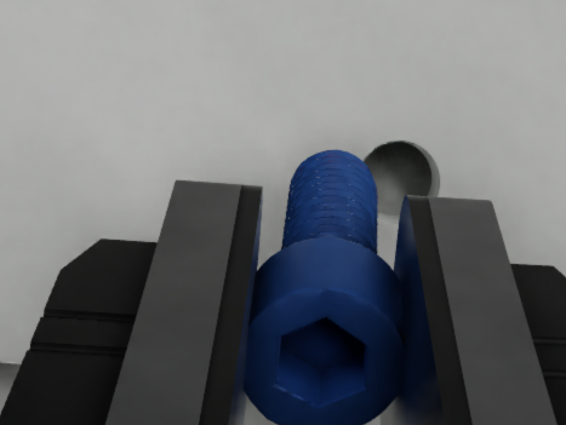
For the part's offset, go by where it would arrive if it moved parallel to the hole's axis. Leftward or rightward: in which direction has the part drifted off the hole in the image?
Leftward
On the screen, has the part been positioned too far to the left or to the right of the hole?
It has been positioned too far to the left.
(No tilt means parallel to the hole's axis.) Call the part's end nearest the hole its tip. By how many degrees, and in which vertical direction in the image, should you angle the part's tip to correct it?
25° down
